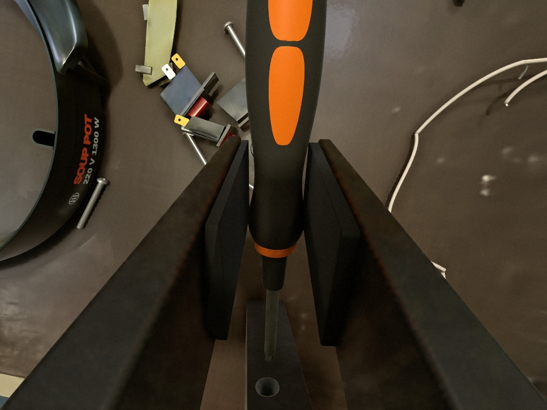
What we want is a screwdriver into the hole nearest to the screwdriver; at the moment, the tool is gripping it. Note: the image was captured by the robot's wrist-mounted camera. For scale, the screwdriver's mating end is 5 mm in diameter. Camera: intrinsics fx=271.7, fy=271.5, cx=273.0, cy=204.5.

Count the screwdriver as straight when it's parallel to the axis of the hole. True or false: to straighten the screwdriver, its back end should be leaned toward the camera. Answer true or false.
false

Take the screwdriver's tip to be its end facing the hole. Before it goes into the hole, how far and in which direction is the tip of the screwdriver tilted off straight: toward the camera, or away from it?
17.1° away from the camera

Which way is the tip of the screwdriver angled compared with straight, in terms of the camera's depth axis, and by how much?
Away from the camera, 17.1°
